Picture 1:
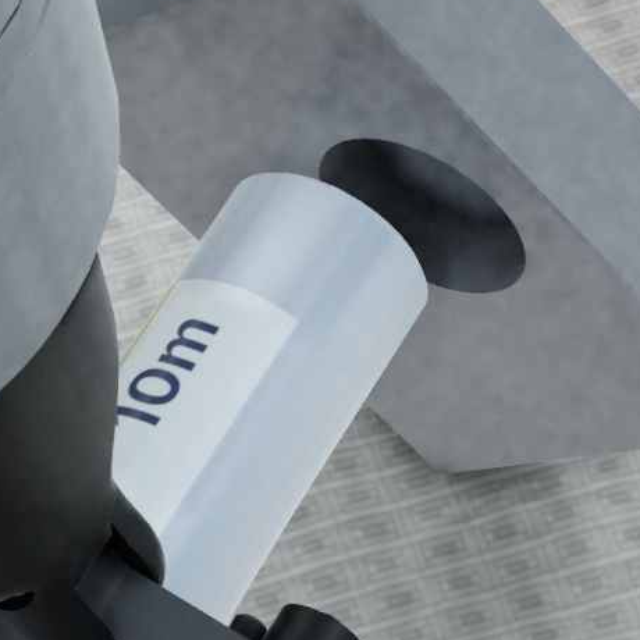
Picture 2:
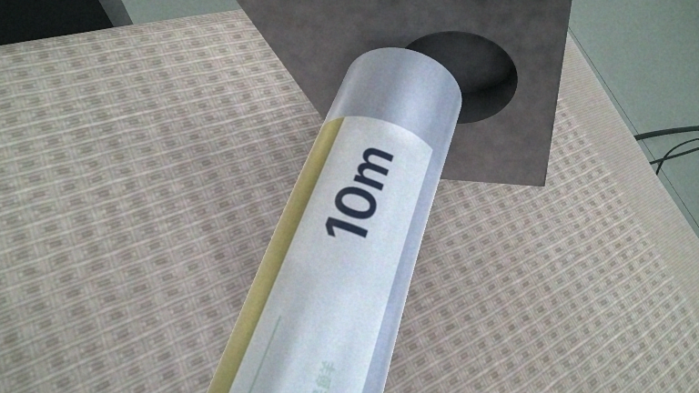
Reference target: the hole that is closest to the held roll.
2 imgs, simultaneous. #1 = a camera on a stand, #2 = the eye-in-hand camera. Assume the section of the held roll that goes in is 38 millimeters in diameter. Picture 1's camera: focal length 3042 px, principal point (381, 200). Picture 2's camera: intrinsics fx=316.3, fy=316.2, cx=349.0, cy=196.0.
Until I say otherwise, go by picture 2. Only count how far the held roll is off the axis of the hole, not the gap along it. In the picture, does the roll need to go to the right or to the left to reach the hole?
It needs to go to the right.
